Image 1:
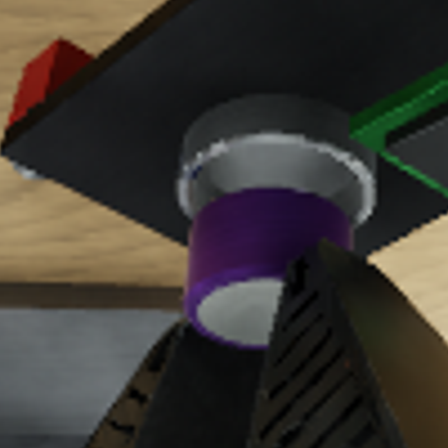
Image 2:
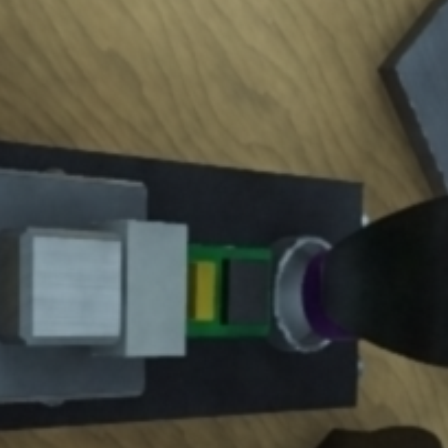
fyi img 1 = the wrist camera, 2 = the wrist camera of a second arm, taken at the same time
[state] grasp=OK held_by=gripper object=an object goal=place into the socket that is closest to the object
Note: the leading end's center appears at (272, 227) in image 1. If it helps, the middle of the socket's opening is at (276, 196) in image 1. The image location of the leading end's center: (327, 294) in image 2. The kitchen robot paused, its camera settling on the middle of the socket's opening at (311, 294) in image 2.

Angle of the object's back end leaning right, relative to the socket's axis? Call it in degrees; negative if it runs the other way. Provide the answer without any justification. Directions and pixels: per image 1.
+2
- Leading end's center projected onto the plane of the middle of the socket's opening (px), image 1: (274, 197)
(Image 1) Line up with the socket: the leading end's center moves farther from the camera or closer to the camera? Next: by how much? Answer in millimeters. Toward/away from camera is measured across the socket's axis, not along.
0.2 mm closer
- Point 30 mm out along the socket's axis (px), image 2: (440, 295)
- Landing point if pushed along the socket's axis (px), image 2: (312, 294)
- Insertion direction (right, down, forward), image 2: [-0.70, -0.08, 0.71]
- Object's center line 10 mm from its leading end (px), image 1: (267, 314)
